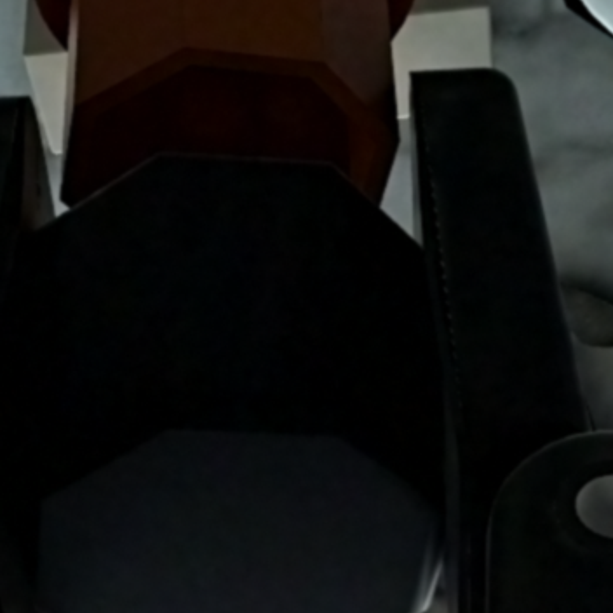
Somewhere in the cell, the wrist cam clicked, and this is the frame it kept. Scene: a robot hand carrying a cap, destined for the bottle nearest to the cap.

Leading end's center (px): (225, 289)
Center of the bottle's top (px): (228, 170)
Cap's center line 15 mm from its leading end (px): (230, 470)
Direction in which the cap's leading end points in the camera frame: [-0.06, -0.67, 0.74]
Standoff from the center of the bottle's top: 4.2 mm
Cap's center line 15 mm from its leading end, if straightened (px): (228, 482)

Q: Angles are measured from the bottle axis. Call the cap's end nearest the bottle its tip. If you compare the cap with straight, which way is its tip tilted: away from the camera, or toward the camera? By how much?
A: Away from the camera, 4 degrees

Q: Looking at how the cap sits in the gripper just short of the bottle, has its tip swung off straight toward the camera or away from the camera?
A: Its tip has swung 4° away from the camera.

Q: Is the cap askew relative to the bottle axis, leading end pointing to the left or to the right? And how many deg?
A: 0°

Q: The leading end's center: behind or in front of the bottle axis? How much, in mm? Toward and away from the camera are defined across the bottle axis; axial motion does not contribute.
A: Behind, 6.6 mm

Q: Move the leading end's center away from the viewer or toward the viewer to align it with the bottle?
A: Toward
